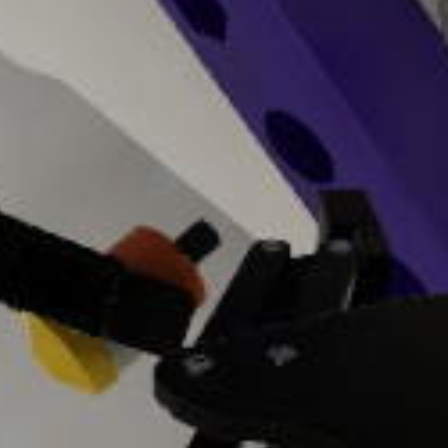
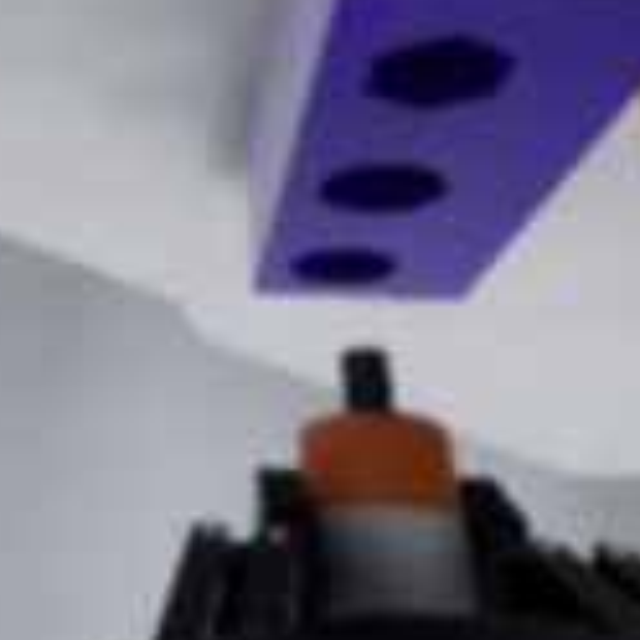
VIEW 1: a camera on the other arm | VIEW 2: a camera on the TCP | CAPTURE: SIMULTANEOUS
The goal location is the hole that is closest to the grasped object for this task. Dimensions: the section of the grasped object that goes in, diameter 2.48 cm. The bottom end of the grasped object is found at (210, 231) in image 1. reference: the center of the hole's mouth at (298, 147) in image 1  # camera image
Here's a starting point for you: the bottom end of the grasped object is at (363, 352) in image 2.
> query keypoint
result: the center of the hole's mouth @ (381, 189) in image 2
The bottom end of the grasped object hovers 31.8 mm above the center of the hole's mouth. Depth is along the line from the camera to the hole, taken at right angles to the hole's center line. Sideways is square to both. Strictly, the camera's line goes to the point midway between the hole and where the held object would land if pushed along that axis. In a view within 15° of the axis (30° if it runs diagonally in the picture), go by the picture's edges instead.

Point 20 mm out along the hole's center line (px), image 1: (246, 194)
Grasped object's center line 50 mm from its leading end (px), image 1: (64, 350)
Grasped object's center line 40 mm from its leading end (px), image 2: (390, 599)
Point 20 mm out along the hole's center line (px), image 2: (393, 286)
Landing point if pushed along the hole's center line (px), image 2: (347, 194)
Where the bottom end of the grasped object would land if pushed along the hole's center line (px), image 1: (294, 158)

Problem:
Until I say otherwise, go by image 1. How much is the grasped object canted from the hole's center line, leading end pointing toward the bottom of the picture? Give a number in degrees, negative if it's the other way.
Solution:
0

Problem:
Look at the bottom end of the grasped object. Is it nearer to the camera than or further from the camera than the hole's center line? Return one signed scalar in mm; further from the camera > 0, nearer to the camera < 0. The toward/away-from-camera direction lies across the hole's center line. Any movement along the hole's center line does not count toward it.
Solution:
7

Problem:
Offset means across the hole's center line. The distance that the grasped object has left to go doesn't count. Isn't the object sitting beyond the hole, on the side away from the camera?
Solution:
Yes
